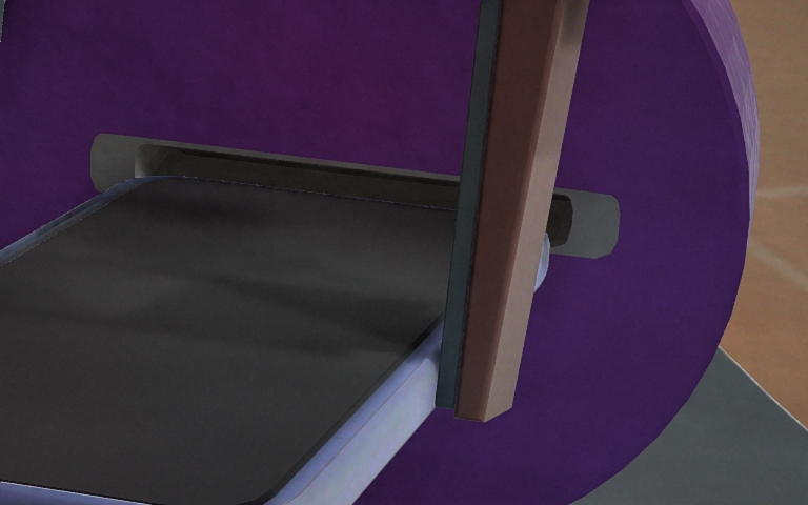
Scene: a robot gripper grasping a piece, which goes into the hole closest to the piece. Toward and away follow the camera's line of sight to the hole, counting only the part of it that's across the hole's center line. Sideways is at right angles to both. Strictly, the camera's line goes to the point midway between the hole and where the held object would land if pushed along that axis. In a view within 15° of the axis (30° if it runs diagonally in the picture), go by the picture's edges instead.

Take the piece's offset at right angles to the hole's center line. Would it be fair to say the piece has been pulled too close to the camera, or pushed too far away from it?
pushed
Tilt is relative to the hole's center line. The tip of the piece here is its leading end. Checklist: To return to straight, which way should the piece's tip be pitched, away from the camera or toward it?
The tip should be pitched 3.9° toward the camera.
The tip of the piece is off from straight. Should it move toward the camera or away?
toward
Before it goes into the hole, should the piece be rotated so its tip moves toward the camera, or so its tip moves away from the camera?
It should be rotated so its tip moves toward the camera.
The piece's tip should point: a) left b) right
a
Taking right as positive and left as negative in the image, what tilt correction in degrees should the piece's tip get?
-7.4°
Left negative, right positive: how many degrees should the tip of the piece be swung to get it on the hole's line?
-7.4°
